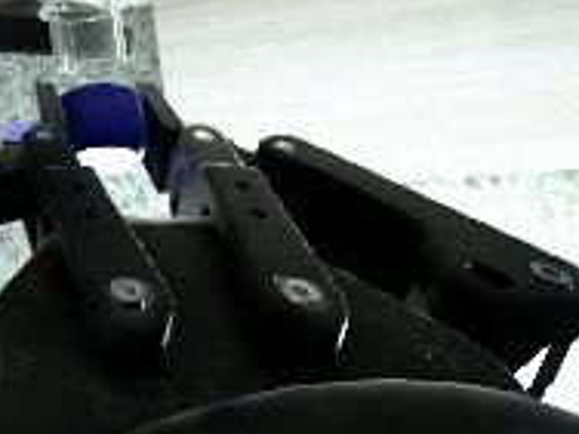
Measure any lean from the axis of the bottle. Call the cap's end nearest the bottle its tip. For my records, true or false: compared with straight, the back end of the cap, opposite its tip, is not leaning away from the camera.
True
